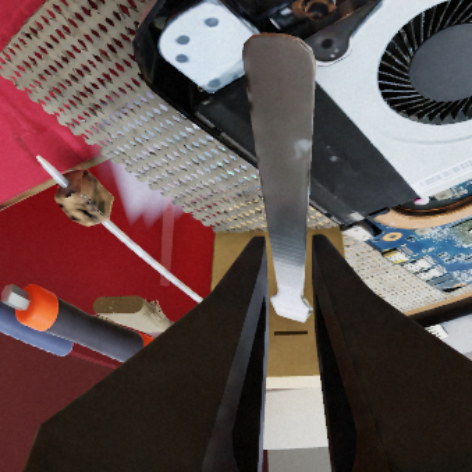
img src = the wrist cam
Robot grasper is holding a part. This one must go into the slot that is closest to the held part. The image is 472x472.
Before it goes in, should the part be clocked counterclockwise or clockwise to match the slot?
counterclockwise
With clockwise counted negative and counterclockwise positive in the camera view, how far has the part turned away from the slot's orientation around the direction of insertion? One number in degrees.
-18°
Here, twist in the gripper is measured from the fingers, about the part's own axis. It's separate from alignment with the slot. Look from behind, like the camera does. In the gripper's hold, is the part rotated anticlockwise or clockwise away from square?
It's rotated clockwise by 18 degrees.
